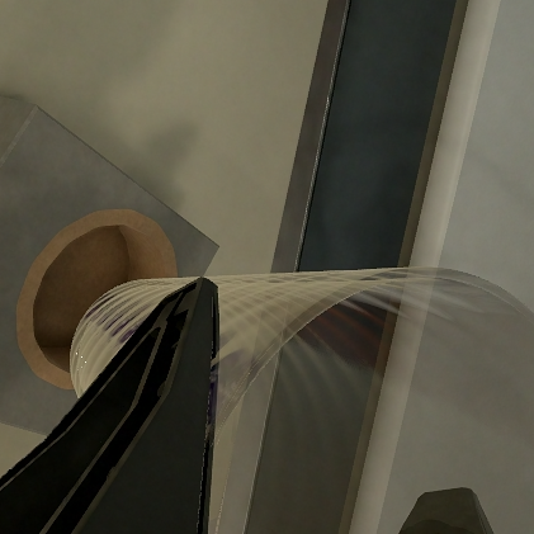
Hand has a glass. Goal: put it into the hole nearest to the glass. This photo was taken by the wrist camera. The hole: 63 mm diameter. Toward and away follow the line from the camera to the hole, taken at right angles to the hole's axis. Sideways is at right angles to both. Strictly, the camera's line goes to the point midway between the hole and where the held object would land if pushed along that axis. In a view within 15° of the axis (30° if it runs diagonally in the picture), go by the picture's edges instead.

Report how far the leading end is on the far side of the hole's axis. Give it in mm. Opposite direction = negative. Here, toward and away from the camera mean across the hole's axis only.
9.4

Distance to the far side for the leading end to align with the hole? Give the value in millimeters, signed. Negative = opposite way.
-9.4

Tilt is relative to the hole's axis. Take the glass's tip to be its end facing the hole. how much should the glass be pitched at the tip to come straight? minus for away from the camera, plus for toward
+25°

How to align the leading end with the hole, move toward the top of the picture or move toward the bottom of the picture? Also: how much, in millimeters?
Up, 9.3 mm

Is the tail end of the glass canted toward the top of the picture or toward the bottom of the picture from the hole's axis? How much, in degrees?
Up, 1°
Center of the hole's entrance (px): [104, 300]
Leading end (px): [144, 354]
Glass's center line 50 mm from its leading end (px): [193, 385]
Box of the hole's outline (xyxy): [32, 225, 165, 373]
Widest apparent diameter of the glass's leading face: 155 px
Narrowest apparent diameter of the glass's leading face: 140 px
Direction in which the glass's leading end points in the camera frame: [-0.39, 0.03, 0.92]
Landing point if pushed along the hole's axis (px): [107, 329]
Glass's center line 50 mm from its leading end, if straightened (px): [237, 414]
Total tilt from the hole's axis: 25°
